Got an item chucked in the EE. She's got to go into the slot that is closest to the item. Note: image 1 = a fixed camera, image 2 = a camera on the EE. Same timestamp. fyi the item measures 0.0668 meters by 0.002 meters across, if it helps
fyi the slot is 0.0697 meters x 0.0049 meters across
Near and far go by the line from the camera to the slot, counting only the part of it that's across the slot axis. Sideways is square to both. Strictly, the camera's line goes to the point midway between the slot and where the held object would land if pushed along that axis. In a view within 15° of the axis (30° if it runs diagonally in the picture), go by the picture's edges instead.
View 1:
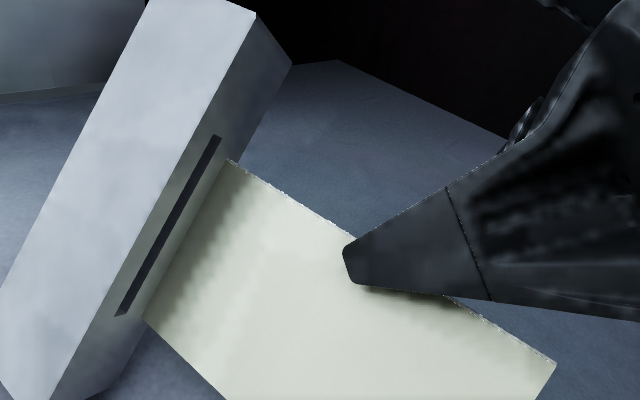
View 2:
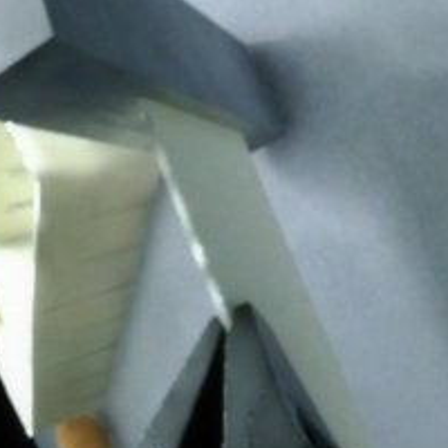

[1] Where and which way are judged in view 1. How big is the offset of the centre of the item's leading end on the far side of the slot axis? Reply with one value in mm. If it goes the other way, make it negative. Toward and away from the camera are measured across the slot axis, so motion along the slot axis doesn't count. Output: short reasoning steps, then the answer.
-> View 1: leading end at (184,238), slot at (168,227)
View 2: leading end at (196,119), slot at (159,132)
Let g be the gap along the axis, d the offset away from view 1's camera, and s the offset downward in view 1
s ≈ -0.5 mm
In view 1 it looks 6.8 mm out along the axis: 0.81 g + 0.59 d = 6.8
In view 2 it looks 11.2 mm across the axis (right is positive): 1.0 d - 0.03 s = 11.2
Solving: g = 0.2 mm, d = 11.2 mm
Final answer: 11.2
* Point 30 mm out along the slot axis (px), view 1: (233,278)
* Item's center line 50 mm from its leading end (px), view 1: (291,321)
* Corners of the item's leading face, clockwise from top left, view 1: (226,158), (229,159), (144,314), (139,315)
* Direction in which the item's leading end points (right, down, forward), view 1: [-0.81, -0.49, 0.32]
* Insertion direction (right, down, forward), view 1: [-0.81, -0.49, 0.31]
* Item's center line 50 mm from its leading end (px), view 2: (264,284)
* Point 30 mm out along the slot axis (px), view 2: (198,230)
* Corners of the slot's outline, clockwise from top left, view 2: (83,119), (99,109), (214,142), (202,149)
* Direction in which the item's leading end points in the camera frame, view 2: [-0.39, -0.90, 0.20]
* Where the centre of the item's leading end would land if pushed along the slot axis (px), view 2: (196,118)
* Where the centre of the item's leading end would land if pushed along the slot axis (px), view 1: (183,238)

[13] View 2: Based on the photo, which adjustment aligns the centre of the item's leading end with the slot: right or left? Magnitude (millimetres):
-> Left, 11.2 mm

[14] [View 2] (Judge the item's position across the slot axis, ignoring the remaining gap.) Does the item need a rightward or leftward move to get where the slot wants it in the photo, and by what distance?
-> Leftward, 11.2 mm
